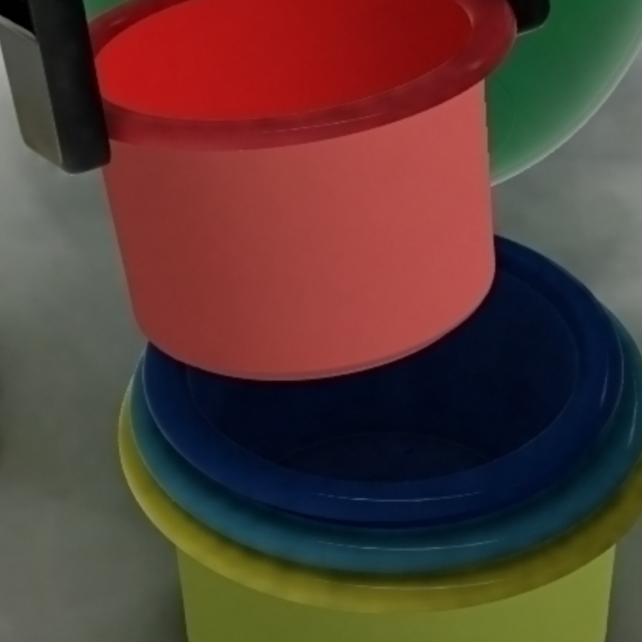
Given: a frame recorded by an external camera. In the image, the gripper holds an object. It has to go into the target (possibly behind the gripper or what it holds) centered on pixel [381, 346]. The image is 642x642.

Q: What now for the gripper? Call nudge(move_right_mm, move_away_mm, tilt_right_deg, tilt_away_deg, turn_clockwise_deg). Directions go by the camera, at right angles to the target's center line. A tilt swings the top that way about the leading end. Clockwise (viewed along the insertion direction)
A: nudge(10.0, -4.2, 6, -8, 0)
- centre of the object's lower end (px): [315, 296]
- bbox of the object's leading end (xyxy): [142, 218, 489, 386]
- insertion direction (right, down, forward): [0.04, 0.82, 0.57]
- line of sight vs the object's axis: 62°
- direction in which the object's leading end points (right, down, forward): [0.13, 0.89, 0.43]
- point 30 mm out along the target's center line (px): [379, 184]
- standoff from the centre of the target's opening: 6.7 mm
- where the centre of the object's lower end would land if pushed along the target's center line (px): [316, 331]
